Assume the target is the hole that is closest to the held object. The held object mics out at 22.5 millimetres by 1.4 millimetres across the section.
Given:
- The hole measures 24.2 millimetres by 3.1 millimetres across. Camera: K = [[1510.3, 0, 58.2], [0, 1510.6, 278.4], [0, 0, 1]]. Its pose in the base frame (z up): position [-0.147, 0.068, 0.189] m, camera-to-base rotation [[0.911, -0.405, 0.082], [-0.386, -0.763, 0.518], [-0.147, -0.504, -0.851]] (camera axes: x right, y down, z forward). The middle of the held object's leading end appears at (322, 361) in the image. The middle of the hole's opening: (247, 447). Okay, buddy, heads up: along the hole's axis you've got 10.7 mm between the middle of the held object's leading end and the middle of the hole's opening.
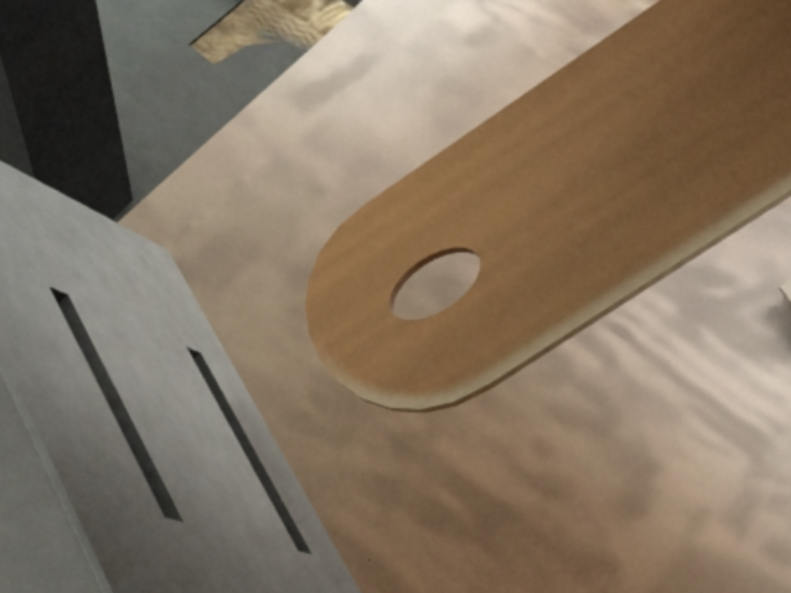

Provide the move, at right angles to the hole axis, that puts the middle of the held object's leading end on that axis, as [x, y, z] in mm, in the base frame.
[-0.3, -2.9, 0.6]

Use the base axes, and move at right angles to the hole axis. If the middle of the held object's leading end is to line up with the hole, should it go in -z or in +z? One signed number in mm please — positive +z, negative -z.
0.6

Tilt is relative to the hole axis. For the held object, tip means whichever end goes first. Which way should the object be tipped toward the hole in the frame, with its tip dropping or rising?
dropping

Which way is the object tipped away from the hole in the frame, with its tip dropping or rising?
rising

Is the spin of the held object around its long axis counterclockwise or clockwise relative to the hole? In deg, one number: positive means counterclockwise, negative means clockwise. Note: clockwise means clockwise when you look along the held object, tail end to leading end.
-1

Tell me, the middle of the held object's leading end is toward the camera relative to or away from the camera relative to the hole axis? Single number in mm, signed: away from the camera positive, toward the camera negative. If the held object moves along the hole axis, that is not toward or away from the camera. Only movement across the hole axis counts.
1.8

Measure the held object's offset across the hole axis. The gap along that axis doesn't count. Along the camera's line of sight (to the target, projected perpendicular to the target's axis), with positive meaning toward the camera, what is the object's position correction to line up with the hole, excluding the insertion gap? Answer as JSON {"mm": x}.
{"mm": 1.8}

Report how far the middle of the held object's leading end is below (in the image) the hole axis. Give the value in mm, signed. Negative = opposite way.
-2.4

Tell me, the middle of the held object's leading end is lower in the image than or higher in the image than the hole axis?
Higher

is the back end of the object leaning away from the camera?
yes

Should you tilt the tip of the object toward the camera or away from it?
away

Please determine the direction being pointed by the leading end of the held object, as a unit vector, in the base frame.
[-0.93, -0.01, -0.37]

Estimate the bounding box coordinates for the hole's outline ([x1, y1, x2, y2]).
[186, 346, 312, 554]

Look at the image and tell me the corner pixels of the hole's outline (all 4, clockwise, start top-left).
(186, 346), (200, 353), (312, 554), (298, 551)

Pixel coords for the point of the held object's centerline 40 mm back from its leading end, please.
(688, 117)

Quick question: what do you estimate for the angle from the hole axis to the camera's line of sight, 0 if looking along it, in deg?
73 degrees

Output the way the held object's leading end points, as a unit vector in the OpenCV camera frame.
[-0.79, 0.57, 0.23]

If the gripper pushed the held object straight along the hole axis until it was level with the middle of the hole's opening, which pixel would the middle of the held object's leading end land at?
(237, 424)
